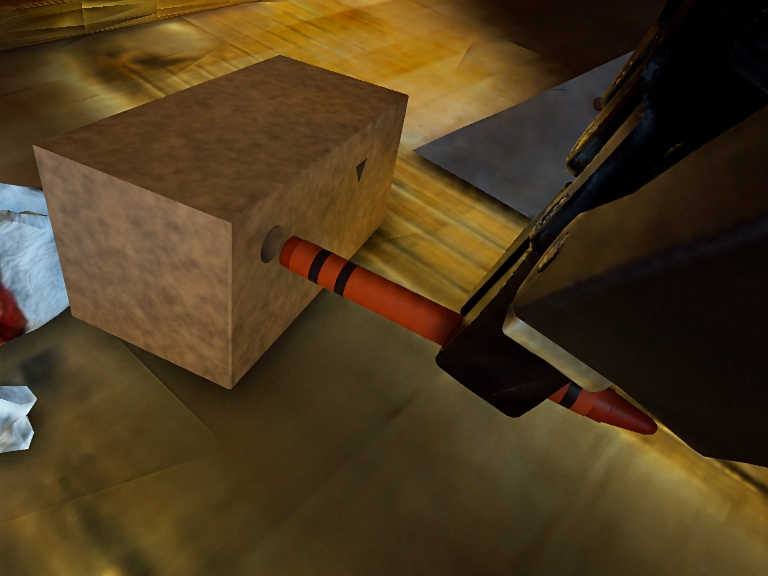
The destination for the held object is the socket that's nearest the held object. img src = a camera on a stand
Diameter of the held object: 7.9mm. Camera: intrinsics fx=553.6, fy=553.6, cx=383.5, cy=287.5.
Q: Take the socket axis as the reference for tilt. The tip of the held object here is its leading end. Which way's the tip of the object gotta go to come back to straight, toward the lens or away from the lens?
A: Away
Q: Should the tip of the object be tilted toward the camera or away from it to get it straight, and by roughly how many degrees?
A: Away from the camera, 2°
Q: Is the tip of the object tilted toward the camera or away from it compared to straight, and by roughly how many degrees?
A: Toward the camera, 2°
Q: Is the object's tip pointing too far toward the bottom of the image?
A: No
